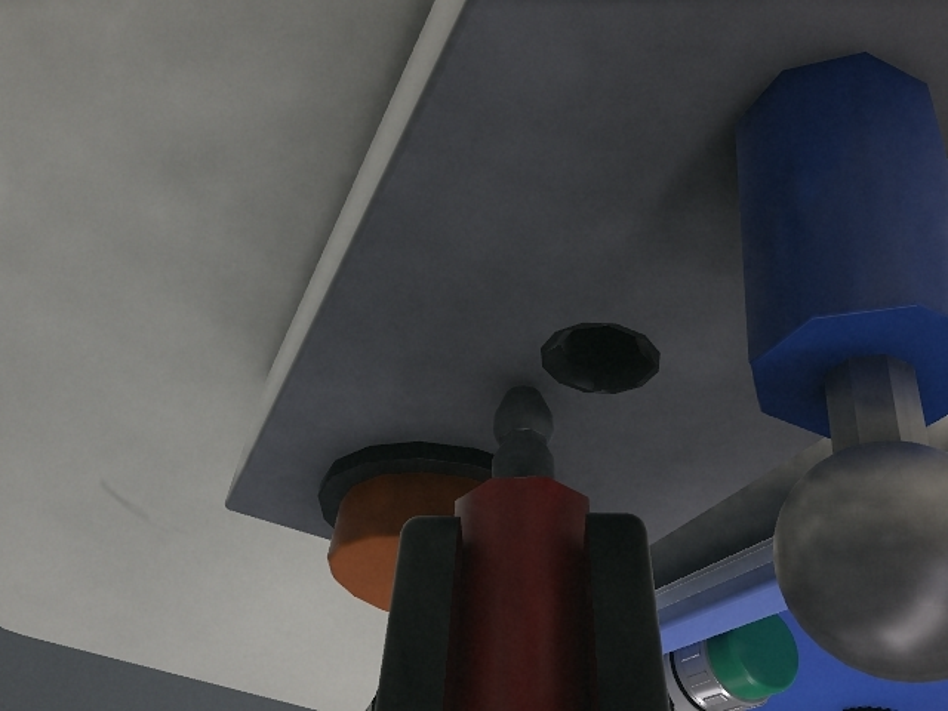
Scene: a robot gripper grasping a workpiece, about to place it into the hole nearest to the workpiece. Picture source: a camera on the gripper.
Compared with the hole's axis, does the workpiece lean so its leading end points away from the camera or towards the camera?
away
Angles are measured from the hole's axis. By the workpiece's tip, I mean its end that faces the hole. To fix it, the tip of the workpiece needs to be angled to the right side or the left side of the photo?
It needs to be angled to the right side.
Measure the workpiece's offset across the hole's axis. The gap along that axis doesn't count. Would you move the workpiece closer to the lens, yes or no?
Yes
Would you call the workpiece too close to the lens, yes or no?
No
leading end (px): [523, 395]
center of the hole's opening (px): [599, 359]
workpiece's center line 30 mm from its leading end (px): [523, 603]
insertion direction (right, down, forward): [0.13, -0.80, 0.59]
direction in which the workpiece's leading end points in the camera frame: [0.04, -0.76, 0.65]
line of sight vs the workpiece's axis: 51.9°
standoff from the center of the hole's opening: 1.1 mm
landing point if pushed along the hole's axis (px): [524, 389]
